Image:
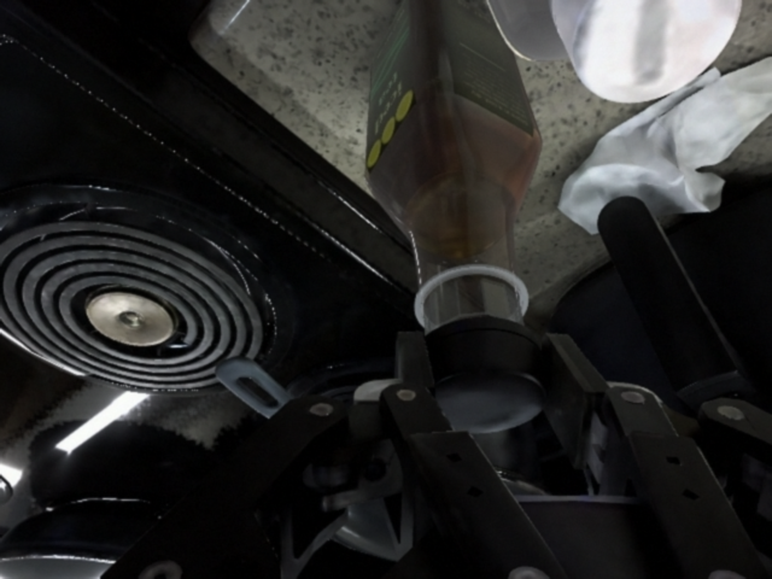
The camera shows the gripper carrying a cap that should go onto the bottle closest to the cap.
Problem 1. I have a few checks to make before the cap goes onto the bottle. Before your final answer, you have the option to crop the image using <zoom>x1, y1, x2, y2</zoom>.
<zoom>390, 220, 610, 440</zoom>
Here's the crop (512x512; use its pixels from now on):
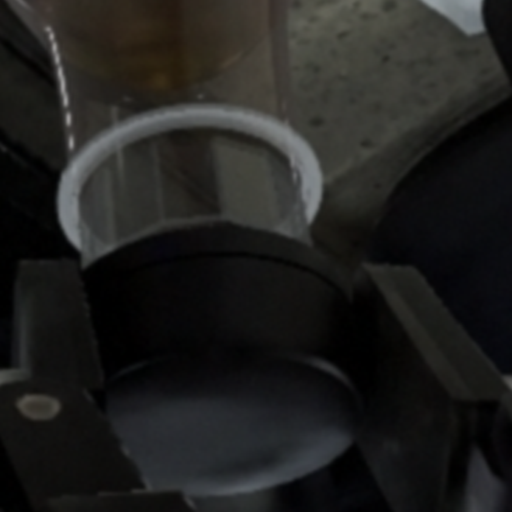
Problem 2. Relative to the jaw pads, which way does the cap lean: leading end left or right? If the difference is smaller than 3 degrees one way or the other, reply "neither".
neither
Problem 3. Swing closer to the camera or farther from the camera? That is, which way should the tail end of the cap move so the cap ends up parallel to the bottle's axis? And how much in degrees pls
1 degree closer
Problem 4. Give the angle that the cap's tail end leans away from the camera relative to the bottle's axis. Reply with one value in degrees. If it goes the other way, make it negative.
1
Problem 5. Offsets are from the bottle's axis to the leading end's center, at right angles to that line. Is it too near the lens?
Yes
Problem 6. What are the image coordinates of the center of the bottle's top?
(199, 288)
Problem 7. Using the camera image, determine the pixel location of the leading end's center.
(199, 311)
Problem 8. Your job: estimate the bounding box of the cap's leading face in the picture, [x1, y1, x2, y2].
[55, 222, 345, 386]
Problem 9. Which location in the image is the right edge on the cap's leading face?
(347, 293)
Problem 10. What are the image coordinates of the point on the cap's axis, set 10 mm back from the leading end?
(208, 375)
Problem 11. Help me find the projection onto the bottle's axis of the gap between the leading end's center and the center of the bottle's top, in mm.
9
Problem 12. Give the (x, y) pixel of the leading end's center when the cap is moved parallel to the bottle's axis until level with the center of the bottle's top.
(193, 260)
